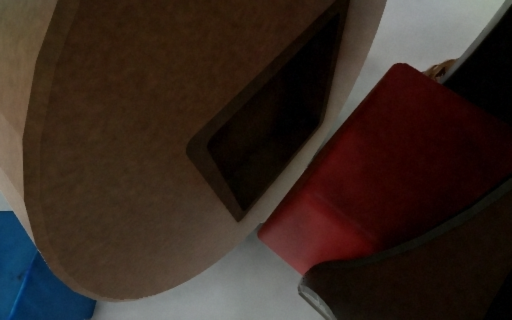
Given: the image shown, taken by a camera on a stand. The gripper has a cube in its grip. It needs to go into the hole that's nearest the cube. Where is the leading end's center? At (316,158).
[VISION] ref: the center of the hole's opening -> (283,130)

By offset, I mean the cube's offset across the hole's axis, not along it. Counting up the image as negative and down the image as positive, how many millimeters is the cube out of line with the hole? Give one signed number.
+2.2 mm
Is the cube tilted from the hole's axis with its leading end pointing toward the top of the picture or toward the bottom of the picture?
up
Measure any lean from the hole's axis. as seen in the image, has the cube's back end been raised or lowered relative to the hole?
it's been lowered.
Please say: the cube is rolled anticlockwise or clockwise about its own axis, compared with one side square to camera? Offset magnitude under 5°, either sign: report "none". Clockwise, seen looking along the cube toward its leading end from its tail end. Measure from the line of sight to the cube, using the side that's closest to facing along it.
clockwise
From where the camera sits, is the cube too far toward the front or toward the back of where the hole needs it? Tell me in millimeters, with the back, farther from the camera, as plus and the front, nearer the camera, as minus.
-1.7 mm
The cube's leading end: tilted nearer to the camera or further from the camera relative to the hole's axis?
nearer
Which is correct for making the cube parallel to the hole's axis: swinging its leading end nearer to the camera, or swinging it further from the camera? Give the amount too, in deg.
further, 12°
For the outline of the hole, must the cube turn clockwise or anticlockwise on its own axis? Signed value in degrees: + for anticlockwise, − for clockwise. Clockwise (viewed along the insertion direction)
9
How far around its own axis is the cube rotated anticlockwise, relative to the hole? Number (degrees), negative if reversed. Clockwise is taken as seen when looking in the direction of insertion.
-9
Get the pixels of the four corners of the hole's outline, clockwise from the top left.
(204,143), (341,8), (319,124), (243,212)
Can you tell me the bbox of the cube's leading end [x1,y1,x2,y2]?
[253, 55, 400, 236]
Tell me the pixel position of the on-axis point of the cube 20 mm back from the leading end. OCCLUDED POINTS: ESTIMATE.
(371,200)
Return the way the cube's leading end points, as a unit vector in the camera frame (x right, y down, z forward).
[-0.77, -0.61, 0.15]
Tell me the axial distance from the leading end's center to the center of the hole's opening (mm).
14.8 mm
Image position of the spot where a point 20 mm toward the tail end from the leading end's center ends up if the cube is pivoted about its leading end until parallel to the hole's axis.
(378,197)
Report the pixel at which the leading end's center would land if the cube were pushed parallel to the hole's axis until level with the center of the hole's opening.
(278,135)
